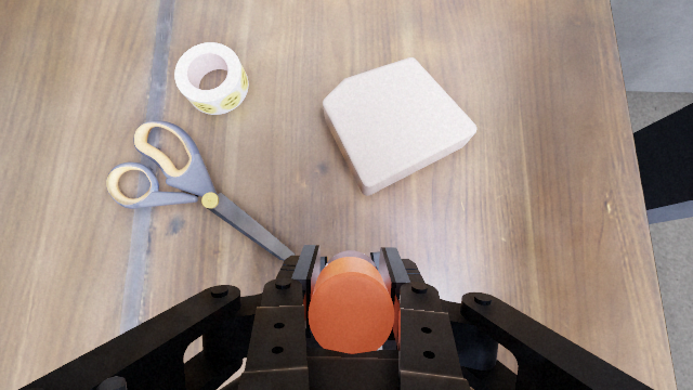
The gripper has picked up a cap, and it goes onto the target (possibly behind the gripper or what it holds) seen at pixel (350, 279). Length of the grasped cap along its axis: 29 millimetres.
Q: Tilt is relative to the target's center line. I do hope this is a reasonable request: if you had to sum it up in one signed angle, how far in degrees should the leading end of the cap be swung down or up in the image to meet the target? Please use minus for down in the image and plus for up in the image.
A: -12°
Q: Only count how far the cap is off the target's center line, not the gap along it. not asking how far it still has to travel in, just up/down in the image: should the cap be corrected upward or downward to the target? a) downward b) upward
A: b
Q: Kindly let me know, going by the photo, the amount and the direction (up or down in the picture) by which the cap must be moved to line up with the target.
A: Up, 4.4 mm
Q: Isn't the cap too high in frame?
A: No
